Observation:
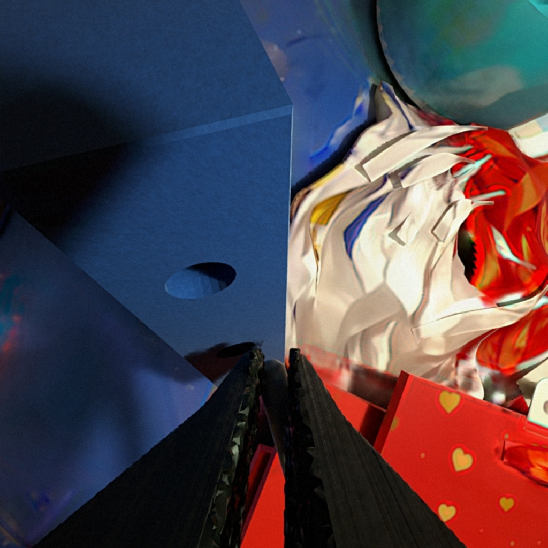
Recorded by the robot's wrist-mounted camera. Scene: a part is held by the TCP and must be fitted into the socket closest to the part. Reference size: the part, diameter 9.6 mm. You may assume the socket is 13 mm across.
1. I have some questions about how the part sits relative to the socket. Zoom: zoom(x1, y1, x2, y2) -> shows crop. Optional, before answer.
zoom(170, 280, 350, 460)
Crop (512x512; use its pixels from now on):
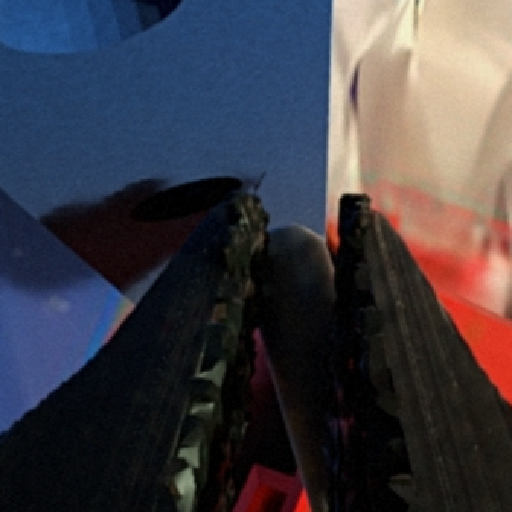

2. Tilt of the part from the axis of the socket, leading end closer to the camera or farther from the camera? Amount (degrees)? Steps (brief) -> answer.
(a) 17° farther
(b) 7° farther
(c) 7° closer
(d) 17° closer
If it were straight, the part would be seen about 78° from end-on
It's seen about 95° from end-on
Its tail end leans 95 - 78 = 17° farther from the camera, so its leading end points closer to the camera
Answer: d

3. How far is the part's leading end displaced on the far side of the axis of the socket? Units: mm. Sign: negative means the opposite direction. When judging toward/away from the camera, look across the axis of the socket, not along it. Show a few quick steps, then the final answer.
Leading end at (275, 230), socket at (186, 200)
Gap along the axis ≈ 6.4 mm
Pushed straight in, it lands at (259, 175)
Its miss has a component of 1.8 px closer to the camera
Scale that way ≈ 2.43 px/mm
Offset = 1.8 / 2.43 = 0.7 mm
Answer: -0.7

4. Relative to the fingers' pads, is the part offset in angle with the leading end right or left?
left

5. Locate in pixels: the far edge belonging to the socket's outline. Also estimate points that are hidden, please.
(192, 214)

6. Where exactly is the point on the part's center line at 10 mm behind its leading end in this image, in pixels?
(302, 320)

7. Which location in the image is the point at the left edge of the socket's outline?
(129, 217)

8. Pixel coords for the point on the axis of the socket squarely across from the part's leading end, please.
(201, 255)

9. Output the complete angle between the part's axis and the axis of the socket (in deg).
17
